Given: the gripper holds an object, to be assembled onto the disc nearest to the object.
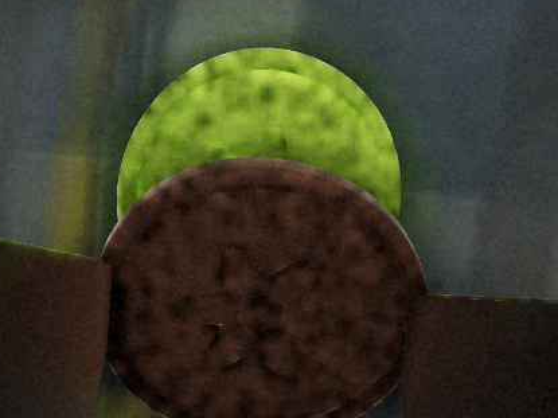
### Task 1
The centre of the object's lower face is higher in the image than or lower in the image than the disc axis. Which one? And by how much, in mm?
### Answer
Lower, 12.5 mm
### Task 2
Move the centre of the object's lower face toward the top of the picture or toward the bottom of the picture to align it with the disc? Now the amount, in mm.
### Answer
Up, 12.5 mm
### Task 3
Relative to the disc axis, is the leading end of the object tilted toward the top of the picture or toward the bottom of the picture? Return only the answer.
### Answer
Up
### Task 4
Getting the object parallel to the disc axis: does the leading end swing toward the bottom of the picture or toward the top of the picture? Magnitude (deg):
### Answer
Down, 11 deg
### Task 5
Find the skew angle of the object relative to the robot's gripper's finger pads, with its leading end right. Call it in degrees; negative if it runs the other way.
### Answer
-1
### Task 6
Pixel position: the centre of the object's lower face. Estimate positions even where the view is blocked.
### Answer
(260, 294)
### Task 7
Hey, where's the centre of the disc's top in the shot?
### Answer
(256, 201)
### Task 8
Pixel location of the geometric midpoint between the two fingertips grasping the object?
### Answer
(251, 305)
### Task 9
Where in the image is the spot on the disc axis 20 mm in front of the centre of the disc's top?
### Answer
(257, 233)
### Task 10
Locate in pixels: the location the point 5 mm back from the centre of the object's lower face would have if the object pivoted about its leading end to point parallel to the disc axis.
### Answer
(260, 306)
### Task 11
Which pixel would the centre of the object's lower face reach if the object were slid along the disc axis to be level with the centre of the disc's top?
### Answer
(259, 278)
